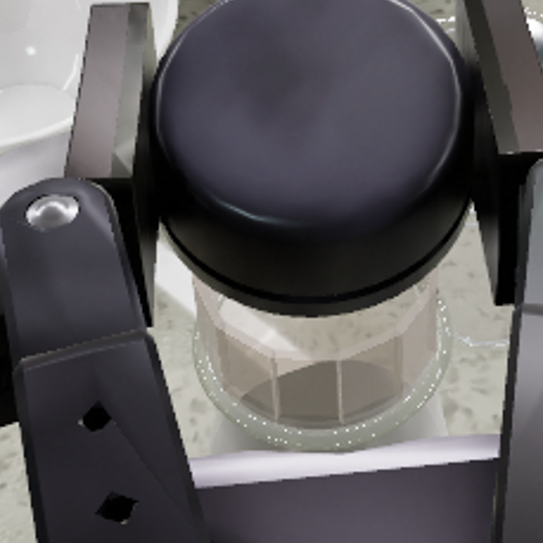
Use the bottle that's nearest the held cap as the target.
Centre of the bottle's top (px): [317, 256]
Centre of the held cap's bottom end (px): [314, 171]
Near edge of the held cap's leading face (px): [322, 320]
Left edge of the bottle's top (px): [192, 265]
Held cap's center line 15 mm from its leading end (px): [312, 103]
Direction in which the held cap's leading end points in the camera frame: [-0.02, 0.68, 0.74]
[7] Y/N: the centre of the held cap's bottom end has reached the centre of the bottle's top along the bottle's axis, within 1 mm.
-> No
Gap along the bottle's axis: 24 mm
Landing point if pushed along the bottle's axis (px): [321, 291]
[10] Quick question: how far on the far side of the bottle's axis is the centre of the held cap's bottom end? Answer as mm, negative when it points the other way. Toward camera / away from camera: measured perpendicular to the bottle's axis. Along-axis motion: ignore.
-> -6
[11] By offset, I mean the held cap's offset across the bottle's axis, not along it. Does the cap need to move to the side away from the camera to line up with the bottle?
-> Yes
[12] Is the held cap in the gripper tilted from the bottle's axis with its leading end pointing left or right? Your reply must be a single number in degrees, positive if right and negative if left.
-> -1
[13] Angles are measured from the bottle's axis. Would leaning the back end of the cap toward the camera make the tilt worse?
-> Yes
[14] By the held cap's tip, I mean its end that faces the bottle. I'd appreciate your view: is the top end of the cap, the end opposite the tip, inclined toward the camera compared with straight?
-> Yes
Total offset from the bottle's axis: 6 mm
